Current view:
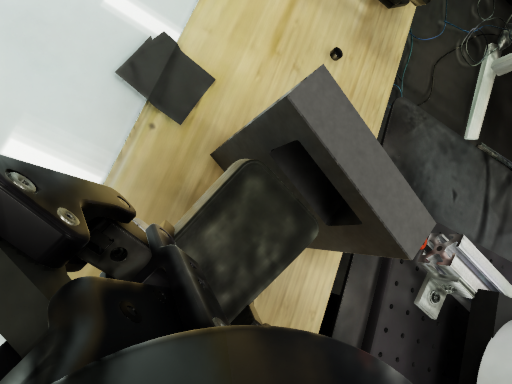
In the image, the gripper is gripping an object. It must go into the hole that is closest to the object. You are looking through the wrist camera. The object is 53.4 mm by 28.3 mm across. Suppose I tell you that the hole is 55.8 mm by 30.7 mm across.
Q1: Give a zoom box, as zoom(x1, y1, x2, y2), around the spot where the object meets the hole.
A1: zoom(110, 40, 400, 330)
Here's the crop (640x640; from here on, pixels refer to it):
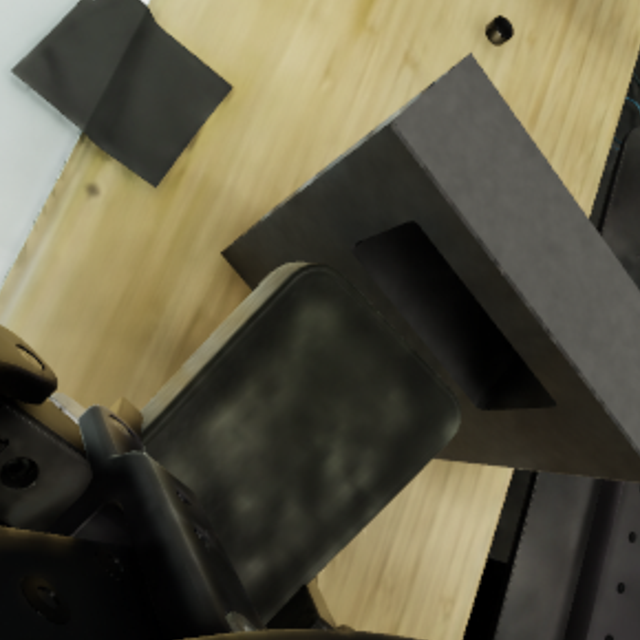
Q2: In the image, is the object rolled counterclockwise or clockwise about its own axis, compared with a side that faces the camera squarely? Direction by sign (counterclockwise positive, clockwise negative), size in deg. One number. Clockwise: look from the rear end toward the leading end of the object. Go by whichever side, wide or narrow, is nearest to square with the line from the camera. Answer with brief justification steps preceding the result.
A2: Across its leading end, its midline runs from [318, 257] to [446, 392]
Square to the camera, that would run from [315, 260] to [453, 394]
So it's rolled about 15° clockwise
Answer: -15
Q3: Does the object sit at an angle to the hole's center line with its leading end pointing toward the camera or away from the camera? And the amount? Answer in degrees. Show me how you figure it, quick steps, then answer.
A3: If it were straight, the object would be seen about 64° from end-on
It's seen about 80° from end-on
Its rear end leans 80 - 64 = 16° away from the camera, so its leading end points toward the camera
Answer: Toward, 16 degrees
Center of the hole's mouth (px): [449, 324]
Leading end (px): [384, 326]
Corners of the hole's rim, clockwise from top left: [347, 247], [411, 215], [561, 409], [478, 410]
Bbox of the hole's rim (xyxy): [347, 215, 561, 410]
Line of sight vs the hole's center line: 61 degrees
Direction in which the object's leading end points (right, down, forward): [0.70, -0.71, 0.10]
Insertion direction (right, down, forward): [0.66, -0.65, 0.36]
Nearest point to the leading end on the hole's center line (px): [420, 355]
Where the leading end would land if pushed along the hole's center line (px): [412, 297]
